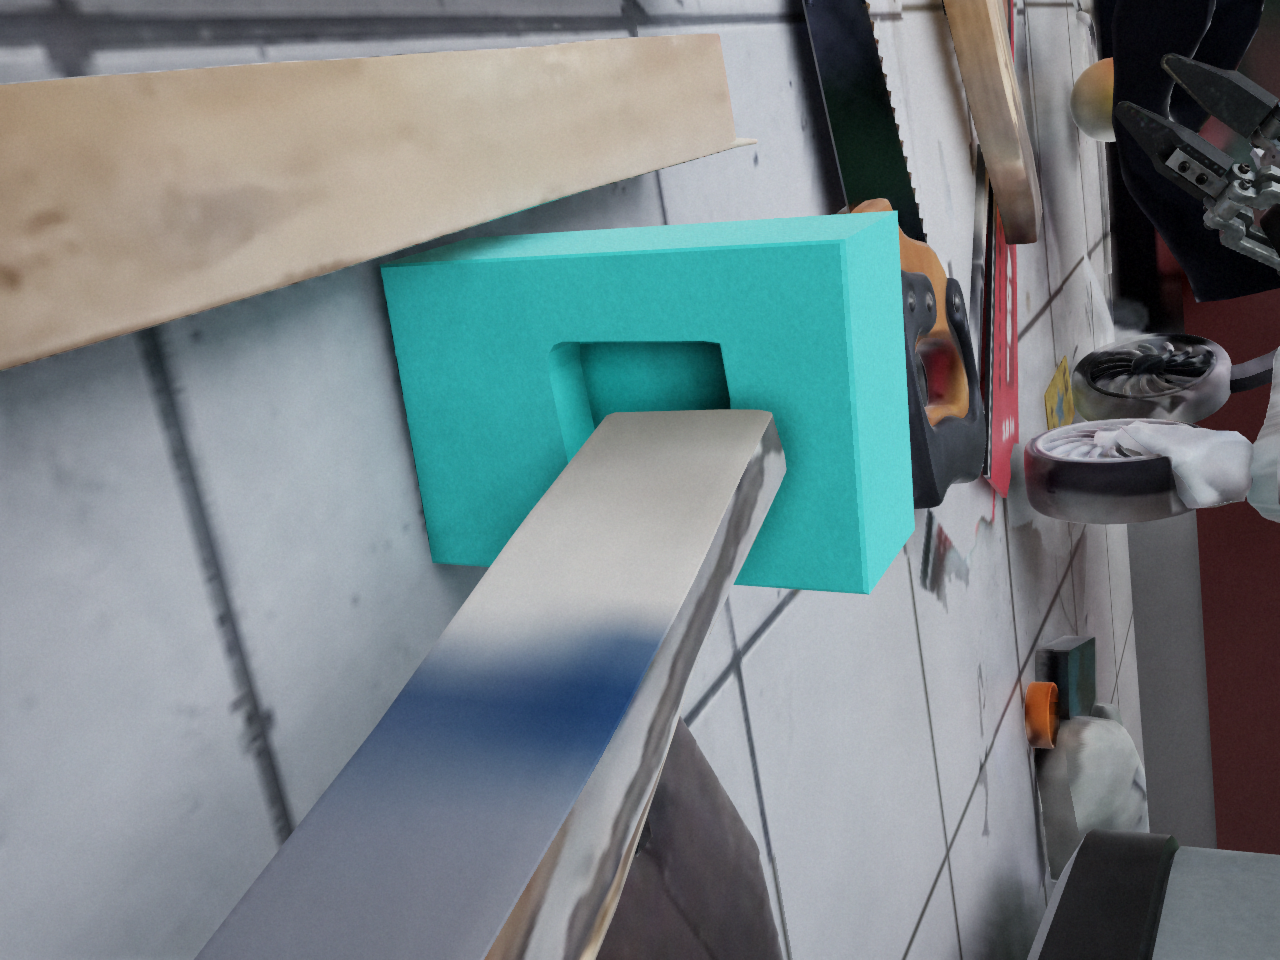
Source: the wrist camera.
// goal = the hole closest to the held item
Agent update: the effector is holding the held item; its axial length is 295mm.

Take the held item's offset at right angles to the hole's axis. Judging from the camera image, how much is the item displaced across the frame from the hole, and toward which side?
13.5 mm toward the right
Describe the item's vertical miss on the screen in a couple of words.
Too far down
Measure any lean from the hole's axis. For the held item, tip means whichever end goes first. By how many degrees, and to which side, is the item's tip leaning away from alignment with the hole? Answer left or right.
5 degrees, left
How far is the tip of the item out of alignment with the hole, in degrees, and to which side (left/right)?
5 degrees, left
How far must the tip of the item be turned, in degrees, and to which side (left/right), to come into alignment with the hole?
5 degrees, right
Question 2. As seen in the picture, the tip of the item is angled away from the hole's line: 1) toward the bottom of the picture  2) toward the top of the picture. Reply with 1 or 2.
2
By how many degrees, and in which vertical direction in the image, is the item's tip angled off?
15° up
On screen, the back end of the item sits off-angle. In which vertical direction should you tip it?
Up
